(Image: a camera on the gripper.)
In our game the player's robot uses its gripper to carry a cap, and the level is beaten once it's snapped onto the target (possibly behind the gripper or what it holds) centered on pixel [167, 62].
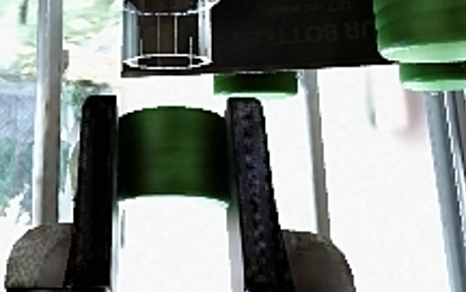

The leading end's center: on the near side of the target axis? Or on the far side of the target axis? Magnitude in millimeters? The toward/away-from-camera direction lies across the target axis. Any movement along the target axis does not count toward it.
Unclear from this view: probably between 11.0 mm to the near side and 2.0 mm to the far side. A closer look or another angle would help.
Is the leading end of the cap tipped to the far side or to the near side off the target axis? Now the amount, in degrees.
13° to the far side
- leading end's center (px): (171, 123)
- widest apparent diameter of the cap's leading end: 115 px
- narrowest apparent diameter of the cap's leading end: 35 px
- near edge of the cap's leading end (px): (171, 104)
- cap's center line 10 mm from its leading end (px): (172, 168)
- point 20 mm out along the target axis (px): (169, 152)
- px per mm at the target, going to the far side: 0.7
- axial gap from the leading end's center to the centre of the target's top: 13.6 mm
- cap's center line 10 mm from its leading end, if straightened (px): (172, 170)
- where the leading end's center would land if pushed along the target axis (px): (169, 62)
